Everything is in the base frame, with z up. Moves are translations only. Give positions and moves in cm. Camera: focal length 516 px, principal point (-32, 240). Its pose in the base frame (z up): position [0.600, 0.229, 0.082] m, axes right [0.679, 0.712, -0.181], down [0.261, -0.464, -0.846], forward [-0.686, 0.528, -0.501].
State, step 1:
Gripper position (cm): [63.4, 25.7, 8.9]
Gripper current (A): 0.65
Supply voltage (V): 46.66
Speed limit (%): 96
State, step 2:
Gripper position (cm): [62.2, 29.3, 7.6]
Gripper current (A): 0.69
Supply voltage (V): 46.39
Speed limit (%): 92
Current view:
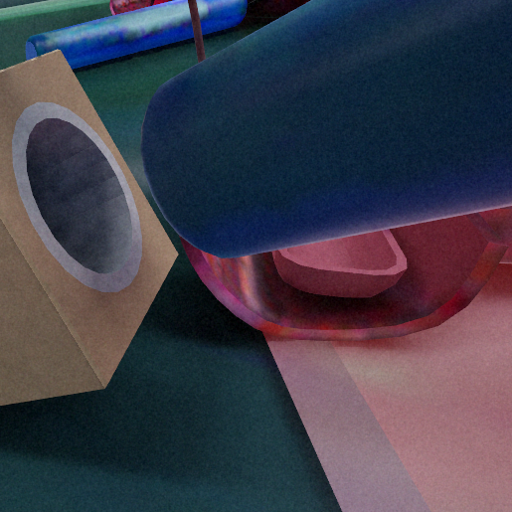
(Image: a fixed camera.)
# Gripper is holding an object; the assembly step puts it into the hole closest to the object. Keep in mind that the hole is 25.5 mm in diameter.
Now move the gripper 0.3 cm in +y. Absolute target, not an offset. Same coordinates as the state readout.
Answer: [62.2, 29.6, 7.6]

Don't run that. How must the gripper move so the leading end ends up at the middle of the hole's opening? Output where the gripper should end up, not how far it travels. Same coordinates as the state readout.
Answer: [60.7, 28.8, 7.1]
